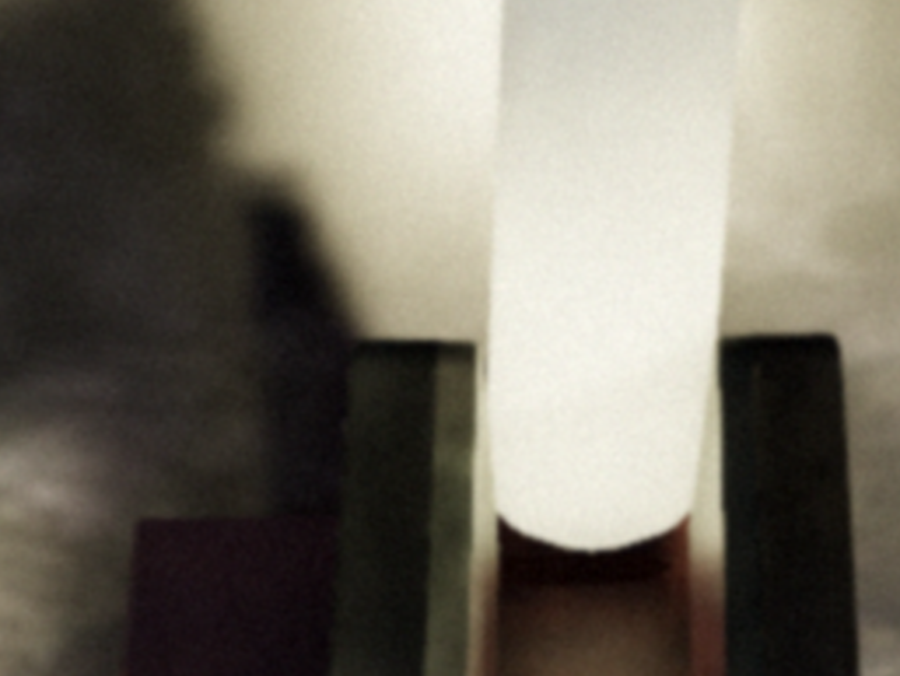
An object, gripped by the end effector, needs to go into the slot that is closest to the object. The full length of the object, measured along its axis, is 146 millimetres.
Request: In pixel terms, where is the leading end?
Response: (595, 539)

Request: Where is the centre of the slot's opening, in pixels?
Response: (563, 571)

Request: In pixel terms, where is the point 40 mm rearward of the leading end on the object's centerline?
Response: (599, 89)

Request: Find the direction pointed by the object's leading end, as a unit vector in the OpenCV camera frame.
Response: [0.00, 0.50, 0.86]

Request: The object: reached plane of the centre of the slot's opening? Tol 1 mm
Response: no

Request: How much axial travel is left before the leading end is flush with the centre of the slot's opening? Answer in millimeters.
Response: 5 mm

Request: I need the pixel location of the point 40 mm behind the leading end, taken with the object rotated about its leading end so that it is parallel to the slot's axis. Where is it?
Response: (596, 83)

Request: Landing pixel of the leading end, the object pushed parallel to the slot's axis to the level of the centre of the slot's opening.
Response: (595, 581)

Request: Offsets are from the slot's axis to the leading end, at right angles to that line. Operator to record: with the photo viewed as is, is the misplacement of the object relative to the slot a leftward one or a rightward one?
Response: Rightward

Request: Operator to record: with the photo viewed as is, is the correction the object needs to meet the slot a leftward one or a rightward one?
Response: Leftward

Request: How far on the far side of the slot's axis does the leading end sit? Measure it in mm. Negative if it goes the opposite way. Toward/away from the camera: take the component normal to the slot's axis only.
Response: -1

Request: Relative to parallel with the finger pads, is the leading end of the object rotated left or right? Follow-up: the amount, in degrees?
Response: right, 2°
